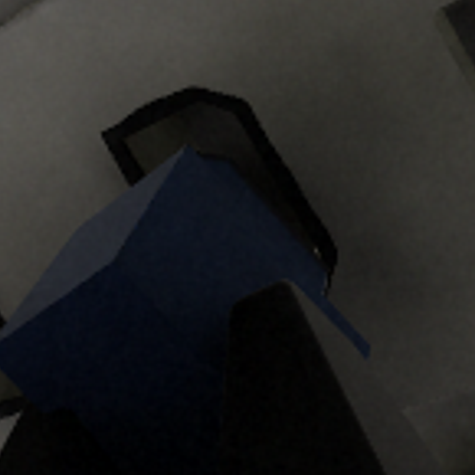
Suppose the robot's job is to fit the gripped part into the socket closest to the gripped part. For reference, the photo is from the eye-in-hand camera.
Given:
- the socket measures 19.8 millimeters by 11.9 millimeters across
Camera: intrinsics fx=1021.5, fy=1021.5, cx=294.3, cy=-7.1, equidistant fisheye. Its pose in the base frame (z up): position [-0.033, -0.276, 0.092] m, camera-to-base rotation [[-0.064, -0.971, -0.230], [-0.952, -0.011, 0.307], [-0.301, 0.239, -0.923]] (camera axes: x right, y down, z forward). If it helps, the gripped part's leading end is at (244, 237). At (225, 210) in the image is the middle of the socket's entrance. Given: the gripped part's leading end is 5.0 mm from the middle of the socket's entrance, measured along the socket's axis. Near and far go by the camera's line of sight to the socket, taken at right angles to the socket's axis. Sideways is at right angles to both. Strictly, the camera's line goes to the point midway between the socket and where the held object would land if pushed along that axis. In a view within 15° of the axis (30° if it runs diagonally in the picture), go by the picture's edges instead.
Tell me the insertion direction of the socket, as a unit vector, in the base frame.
[0.00, 0.00, -1.00]

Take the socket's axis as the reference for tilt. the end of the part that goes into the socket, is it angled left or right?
left

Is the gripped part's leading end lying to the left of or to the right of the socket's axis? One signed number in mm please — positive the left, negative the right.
-3

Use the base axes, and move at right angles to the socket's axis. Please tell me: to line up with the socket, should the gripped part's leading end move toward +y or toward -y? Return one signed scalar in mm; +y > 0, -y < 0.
4

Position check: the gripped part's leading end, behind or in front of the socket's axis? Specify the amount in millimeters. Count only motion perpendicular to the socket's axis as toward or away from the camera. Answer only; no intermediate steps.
2 mm in front

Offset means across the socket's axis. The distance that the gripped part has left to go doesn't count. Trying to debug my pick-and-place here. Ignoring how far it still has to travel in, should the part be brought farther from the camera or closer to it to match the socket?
Farther

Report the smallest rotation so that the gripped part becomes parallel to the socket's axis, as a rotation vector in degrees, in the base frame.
[-9, 0, 0]

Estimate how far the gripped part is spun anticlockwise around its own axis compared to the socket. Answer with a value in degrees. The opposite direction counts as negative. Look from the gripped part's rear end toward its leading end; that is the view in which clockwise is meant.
8.8

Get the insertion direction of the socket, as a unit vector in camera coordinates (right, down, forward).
[0.30, -0.24, 0.92]

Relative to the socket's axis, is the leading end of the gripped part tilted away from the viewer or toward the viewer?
away

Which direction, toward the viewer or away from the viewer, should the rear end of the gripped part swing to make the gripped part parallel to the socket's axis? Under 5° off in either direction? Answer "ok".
away

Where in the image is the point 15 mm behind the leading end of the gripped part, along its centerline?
(205, 332)

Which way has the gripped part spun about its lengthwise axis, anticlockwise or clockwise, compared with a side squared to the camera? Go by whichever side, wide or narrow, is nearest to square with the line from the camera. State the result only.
clockwise

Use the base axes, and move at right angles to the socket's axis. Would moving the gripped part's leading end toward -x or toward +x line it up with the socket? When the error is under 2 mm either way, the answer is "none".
none
